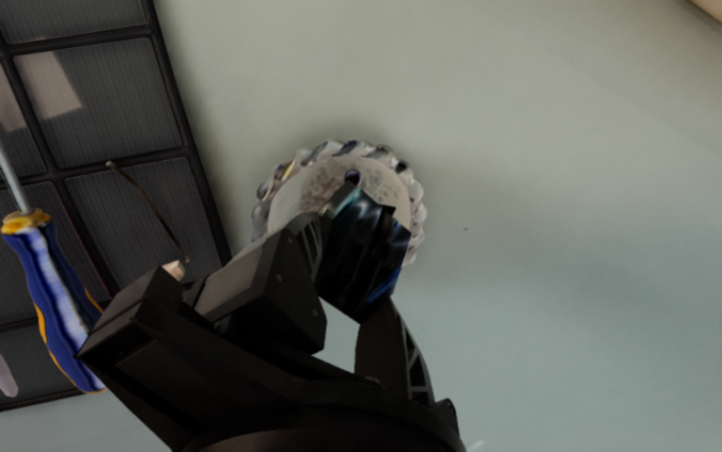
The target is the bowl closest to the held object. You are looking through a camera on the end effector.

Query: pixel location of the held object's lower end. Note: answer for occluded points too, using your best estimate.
(348, 246)

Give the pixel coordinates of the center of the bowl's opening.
(341, 227)

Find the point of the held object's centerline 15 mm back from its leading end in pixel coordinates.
(359, 257)

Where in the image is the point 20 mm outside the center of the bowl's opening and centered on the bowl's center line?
(346, 246)

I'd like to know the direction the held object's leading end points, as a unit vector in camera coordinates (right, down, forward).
[-0.34, -0.26, 0.90]

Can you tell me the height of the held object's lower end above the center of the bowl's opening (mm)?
21 mm

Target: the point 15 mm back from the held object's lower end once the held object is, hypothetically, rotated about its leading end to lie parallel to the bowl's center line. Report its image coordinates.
(353, 263)

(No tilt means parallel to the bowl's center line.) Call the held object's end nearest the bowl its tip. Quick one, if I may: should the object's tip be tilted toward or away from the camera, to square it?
Toward

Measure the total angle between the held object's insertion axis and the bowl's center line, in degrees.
15°
